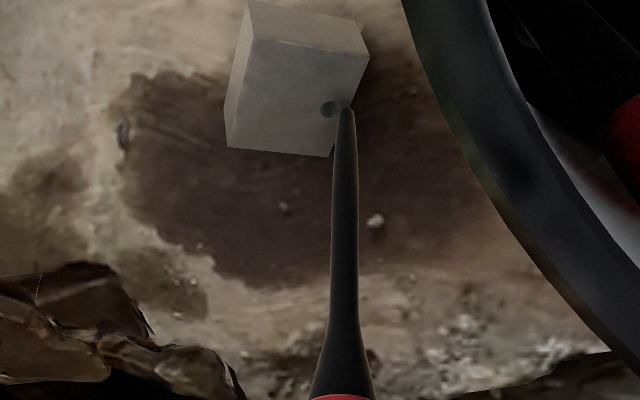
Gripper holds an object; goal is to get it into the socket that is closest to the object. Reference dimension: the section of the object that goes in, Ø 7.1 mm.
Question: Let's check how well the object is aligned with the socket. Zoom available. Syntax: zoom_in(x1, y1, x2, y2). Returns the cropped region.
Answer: zoom_in(280, 80, 380, 180)
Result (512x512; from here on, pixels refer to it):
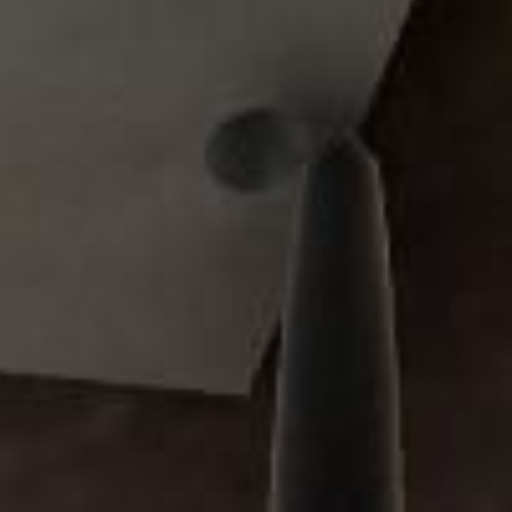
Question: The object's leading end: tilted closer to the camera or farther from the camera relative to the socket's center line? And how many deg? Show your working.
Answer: If it were straight, the object would be seen about 41° from end-on
It's seen about 29° from end-on
Its back end leans 41 - 29 = 12° closer to the camera, so its leading end points farther from the camera
Final answer: Farther, 12 degrees
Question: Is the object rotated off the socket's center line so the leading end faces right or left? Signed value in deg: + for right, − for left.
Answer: 10
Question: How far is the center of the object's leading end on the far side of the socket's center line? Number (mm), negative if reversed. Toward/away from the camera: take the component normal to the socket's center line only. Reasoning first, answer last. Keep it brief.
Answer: Leading end at (340, 152), socket at (256, 151)
Gap along the axis ≈ 0.9 mm
Pushed straight in, it lands at (338, 145)
Its miss has a component of 20.6 px farther from the camera
Scale that way ≈ 10.51 px/mm
Offset = 20.6 / 10.51 = 2.0 mm
Final answer: 2.0
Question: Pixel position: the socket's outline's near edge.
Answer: (243, 111)
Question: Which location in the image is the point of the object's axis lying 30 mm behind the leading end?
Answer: (337, 383)
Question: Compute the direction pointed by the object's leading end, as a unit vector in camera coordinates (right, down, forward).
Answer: [0.05, -0.63, 0.78]
